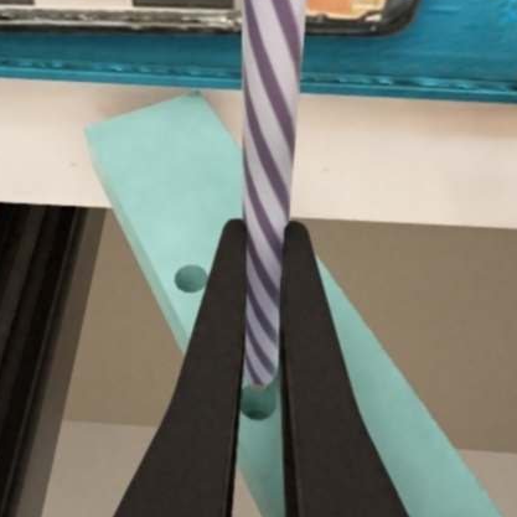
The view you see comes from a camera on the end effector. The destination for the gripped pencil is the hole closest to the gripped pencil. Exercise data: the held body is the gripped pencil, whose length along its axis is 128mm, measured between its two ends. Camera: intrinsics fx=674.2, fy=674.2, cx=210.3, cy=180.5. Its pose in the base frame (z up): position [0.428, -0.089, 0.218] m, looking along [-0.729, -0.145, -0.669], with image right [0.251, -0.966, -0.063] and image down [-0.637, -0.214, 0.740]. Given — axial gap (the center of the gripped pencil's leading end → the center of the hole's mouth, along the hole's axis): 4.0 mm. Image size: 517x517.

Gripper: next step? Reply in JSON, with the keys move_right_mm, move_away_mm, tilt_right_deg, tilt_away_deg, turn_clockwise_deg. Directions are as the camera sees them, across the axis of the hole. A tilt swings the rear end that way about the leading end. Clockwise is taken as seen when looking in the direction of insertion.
{"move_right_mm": 0.0, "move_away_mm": -1.9, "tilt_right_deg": 0, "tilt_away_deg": 1, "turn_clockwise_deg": 0}
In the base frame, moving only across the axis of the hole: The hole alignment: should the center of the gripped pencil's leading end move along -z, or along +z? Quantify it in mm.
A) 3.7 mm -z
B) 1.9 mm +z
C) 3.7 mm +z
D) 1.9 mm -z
B
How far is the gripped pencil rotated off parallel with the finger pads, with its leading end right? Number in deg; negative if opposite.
0.0
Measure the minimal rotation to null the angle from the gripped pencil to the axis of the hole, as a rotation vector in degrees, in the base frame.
[0, 1, 0]
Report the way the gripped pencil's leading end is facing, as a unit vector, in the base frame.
[-0.96, -0.29, -0.01]
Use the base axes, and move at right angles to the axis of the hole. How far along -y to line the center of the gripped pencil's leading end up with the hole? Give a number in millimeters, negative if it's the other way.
0.0
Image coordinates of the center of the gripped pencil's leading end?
[258, 385]
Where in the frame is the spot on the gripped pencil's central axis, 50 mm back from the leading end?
[262, 259]
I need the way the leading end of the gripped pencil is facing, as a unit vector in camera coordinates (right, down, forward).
[0.04, 0.66, 0.75]
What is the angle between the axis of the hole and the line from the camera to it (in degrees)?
24.2 degrees
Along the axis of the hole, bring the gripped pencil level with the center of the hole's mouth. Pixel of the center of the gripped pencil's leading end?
[257, 393]
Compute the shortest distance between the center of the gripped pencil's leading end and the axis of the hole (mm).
1.9 mm
